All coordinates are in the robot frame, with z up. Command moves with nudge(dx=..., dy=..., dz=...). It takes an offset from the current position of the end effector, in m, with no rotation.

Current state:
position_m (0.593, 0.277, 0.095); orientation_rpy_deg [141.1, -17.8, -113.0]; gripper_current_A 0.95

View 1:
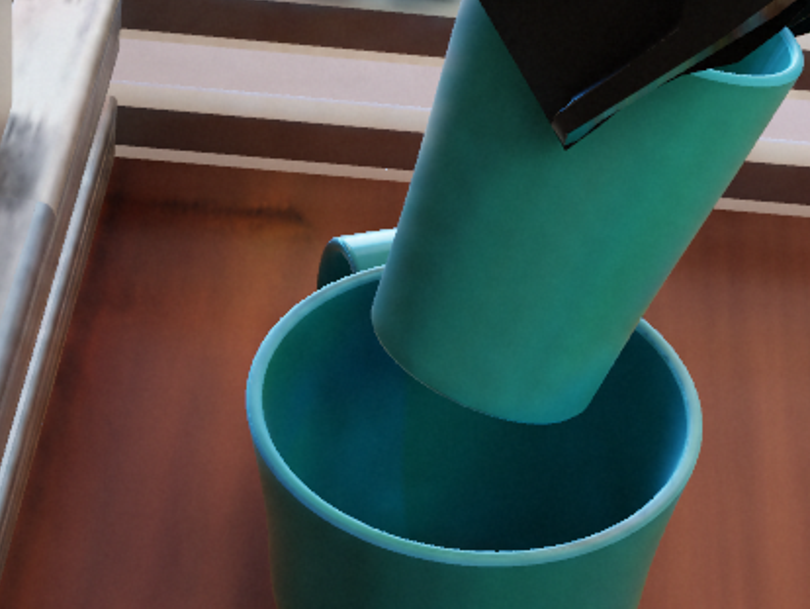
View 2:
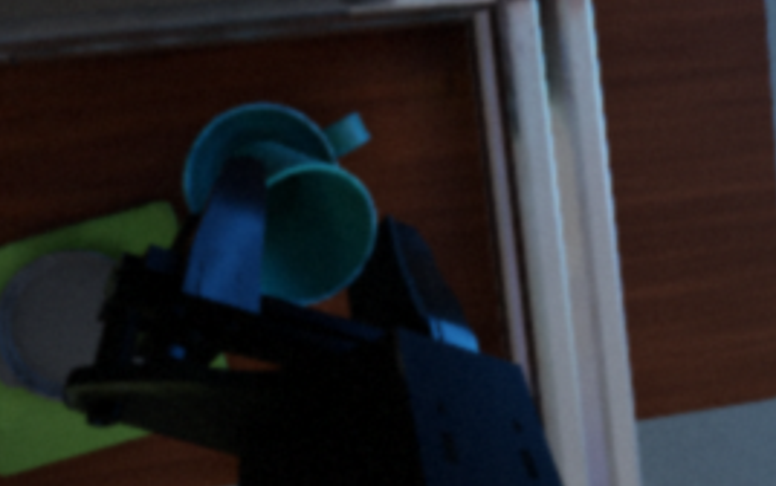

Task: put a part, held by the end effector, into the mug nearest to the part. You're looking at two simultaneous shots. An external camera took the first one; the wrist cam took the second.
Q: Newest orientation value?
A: [141.1, -17.8, -113.0]
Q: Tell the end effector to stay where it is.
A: nudge(dx=0.000, dy=0.000, dz=0.000)
